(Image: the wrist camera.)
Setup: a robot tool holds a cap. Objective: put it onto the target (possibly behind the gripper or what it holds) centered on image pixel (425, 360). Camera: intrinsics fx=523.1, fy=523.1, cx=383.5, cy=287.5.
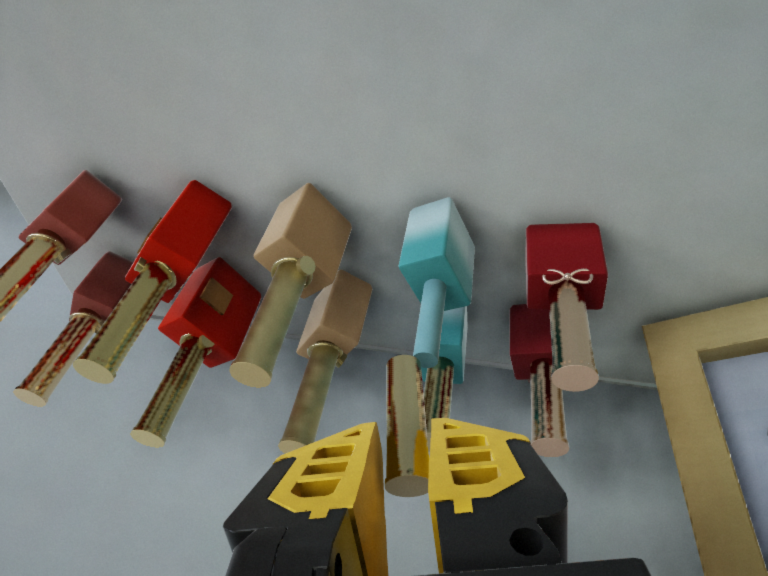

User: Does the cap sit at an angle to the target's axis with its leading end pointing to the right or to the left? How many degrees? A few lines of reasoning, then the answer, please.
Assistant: Leading end at (403,365)
30 mm back along its center line: (407,441)
If it were straight, that would be at (390,441)
The difference has a component of 16.3 px to the right
At about 3.14 px/mm, that's 16.3 / 3.14 = 5.2 mm
Its rear end leans asin(5.2 / 30) = 10° that way, so its leading end points to the left
Answer: left, 10°
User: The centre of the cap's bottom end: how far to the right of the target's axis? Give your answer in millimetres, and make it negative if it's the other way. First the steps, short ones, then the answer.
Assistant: Leading end at (403,365), target at (425,360)
Gap along the axis ≈ 3.1 mm
Pushed straight on, it lands at (404,358)
Its miss has a component of 20.3 px to the left
Scale that way ≈ 2.76 px/mm
Offset = 20.3 / 2.76 = 7.4 mm
Answer: -7.4
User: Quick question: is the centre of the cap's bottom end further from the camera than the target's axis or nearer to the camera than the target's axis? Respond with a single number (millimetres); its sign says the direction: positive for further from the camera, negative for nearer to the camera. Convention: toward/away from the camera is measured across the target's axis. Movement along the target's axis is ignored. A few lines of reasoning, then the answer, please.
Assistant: Leading end at (403,365), target at (425,360)
Gap along the axis ≈ 3.1 mm
Pushed straight on, it lands at (404,358)
Its miss has a component of 1.4 px further from the camera
Scale that way ≈ 1.65 px/mm
Offset = 1.4 / 1.65 = 0.8 mm
Answer: 0.8
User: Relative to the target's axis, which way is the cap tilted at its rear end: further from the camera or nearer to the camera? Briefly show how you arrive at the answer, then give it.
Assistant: If it were straight, the cap would be seen about 55° from end-on
It's seen about 53° from end-on
Its rear end leans 55 - 53 = 2° nearer to the camera, so its leading end points further from the camera
Answer: nearer
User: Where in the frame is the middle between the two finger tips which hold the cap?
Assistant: (406,439)
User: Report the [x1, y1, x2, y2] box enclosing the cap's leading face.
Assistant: [386, 354, 421, 375]
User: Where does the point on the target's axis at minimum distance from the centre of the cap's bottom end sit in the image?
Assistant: (424,367)
